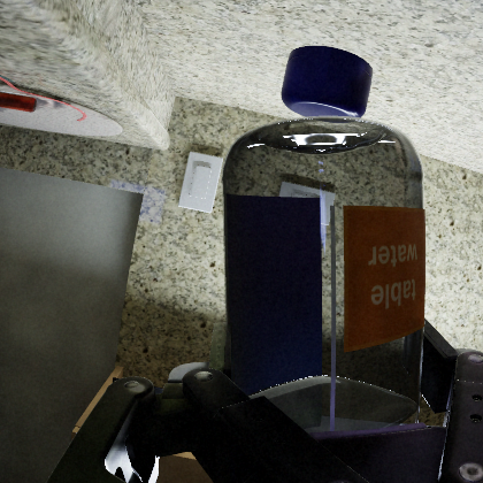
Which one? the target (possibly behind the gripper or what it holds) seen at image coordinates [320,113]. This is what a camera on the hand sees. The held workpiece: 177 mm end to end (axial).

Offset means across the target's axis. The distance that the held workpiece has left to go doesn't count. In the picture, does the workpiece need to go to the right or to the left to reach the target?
It needs to go to the left.

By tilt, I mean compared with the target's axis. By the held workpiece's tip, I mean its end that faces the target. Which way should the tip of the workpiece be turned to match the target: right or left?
Right

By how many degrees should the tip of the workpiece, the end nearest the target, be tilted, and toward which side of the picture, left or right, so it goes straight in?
13° to the right

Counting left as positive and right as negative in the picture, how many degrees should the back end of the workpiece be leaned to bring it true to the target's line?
13°
